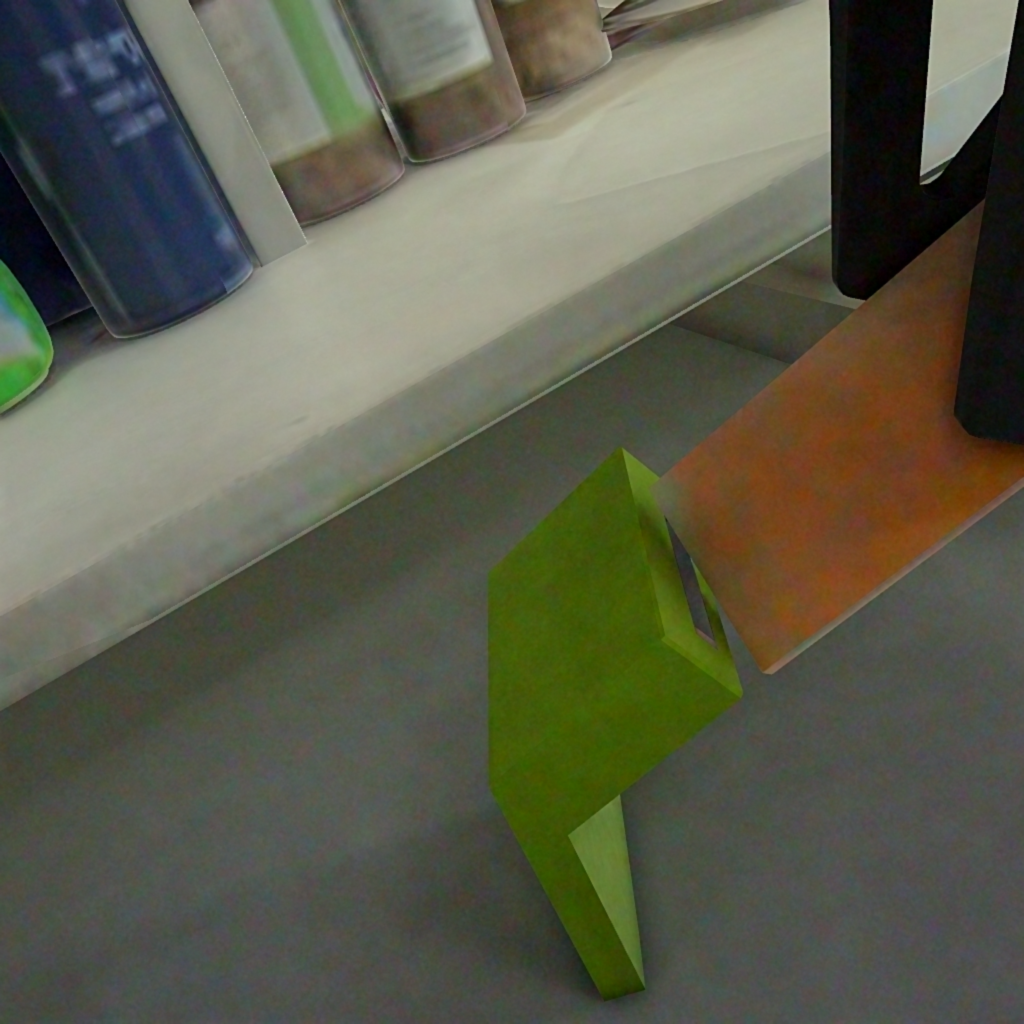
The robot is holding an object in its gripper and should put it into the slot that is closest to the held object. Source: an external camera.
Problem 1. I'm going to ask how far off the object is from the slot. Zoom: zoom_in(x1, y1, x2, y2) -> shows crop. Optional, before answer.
zoom_in(484, 340, 1024, 880)
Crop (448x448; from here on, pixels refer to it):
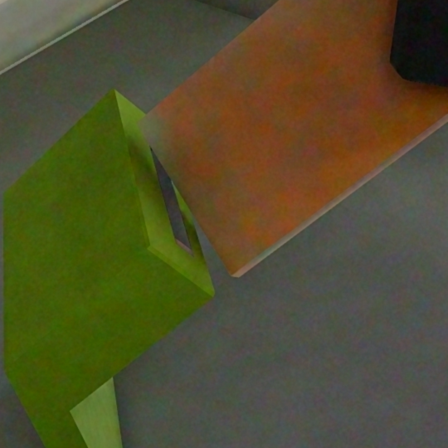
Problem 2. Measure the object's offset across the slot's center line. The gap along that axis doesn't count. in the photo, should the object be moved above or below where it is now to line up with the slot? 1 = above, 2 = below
1
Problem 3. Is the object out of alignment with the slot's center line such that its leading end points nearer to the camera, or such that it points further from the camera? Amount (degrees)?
0°
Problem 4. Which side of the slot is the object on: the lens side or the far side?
the lens side
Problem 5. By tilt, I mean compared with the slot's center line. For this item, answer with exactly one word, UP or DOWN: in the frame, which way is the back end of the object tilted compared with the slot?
DOWN
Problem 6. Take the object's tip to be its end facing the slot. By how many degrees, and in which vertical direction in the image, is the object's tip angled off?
2° up
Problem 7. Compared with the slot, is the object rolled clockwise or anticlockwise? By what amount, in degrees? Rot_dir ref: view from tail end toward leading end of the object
34° anticlockwise
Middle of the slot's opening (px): [166, 185]
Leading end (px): [184, 197]
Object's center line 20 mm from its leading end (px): [278, 122]
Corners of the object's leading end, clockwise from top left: [134, 124], [142, 128], [238, 277], [230, 276]
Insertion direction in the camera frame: [-0.66, 0.65, 0.38]
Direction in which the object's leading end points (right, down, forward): [-0.68, 0.62, 0.38]
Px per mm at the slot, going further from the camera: 1.7
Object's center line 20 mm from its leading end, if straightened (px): [275, 118]
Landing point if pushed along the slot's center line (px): [174, 205]
